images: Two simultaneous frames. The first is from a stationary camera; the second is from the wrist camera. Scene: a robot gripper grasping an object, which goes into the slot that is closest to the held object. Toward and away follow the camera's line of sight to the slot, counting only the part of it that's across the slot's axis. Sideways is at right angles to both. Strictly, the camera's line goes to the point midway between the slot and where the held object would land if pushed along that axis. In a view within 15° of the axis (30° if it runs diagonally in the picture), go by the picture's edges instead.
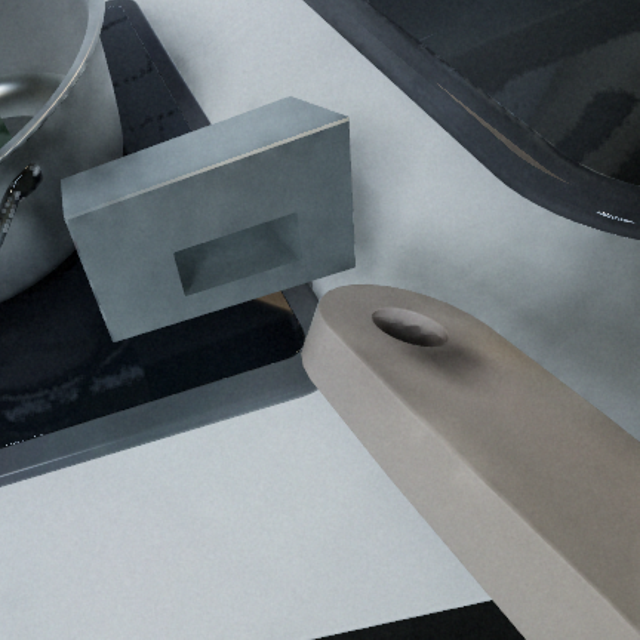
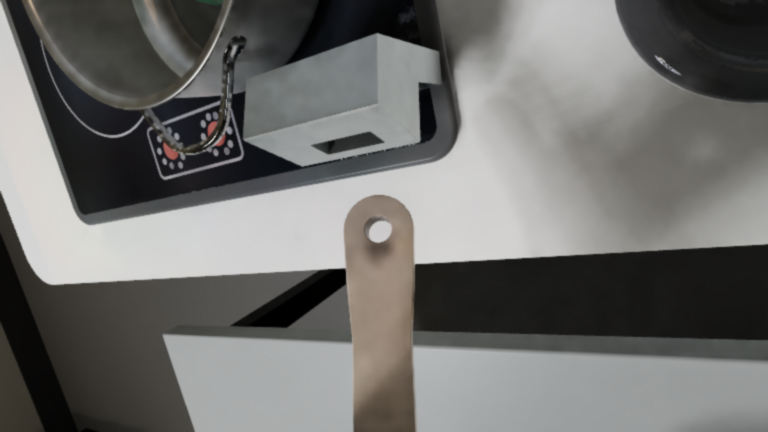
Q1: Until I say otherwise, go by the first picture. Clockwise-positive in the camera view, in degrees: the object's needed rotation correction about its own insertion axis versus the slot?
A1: -20.7°
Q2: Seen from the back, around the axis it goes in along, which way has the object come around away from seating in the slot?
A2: Clockwise
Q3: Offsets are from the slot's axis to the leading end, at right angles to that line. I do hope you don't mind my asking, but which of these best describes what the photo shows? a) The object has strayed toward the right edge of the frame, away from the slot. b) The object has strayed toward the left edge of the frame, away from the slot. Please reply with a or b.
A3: a
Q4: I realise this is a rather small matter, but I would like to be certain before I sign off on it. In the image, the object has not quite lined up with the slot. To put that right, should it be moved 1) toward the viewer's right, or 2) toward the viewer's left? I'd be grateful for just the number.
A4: 2
